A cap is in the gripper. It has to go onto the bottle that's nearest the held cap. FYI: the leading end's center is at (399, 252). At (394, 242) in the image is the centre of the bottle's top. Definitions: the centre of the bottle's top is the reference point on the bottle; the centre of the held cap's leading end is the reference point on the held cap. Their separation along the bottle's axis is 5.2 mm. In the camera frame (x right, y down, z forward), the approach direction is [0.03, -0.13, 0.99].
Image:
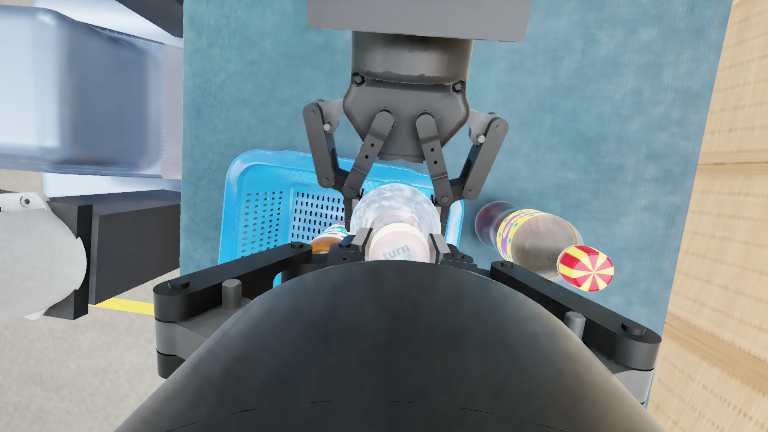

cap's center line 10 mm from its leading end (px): (399, 256)
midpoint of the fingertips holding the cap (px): (399, 252)
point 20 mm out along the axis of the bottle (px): (394, 251)
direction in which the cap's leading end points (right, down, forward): [0.05, -0.11, 0.99]
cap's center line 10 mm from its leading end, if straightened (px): (399, 256)
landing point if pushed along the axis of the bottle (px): (399, 249)
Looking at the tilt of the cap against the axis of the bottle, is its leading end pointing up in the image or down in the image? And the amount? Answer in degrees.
1° down
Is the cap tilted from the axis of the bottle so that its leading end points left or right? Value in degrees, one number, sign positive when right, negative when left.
1
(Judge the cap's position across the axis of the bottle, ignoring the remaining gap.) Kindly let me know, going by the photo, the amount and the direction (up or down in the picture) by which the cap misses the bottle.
Down, 4.0 mm
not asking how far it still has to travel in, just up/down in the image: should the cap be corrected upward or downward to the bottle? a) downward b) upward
b
